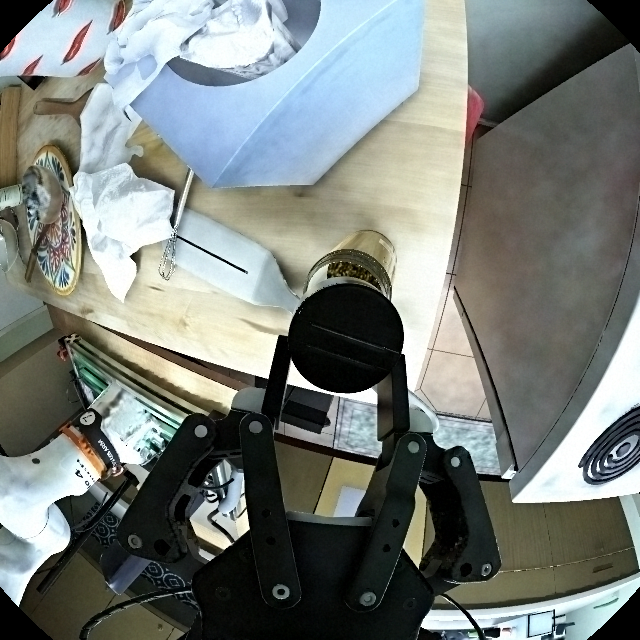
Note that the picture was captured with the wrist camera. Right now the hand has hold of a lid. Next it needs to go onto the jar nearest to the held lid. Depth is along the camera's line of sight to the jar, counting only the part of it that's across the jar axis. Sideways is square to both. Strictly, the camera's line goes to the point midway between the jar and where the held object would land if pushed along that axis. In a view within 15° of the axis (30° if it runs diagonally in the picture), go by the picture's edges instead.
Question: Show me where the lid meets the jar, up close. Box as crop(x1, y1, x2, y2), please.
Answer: crop(240, 240, 410, 410)
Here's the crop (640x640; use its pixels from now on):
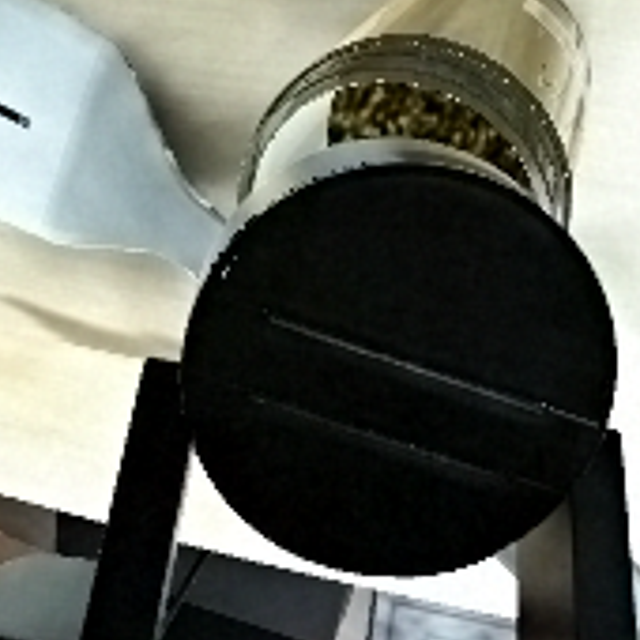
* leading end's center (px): (388, 332)
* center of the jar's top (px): (390, 229)
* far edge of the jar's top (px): (327, 355)
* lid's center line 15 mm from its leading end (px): (399, 371)
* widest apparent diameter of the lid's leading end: 387 px
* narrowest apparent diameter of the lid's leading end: 367 px
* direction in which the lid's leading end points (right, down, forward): [-0.01, -0.27, 0.96]
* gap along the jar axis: 0.0126 m
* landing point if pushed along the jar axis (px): (407, 290)
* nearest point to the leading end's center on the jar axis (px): (369, 266)
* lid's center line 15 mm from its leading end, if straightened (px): (360, 391)

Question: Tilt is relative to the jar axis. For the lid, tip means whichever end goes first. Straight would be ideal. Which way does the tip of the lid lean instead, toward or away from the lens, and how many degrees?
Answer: Away from the lens, 16°

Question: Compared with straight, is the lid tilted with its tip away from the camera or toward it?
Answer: It's tilted with its tip away from the camera.

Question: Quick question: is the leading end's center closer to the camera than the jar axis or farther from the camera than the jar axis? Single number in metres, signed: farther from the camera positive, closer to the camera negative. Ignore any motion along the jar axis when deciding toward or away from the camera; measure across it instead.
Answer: 0.0071

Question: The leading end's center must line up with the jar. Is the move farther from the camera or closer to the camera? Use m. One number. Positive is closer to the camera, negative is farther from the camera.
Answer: 0.0071

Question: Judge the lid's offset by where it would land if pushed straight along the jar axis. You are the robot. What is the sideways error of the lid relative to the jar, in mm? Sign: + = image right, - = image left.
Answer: +5.8 mm

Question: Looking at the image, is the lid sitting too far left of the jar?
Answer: No

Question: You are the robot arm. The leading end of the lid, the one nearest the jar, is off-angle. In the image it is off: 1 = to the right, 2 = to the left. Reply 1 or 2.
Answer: 2
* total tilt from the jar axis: 20 degrees
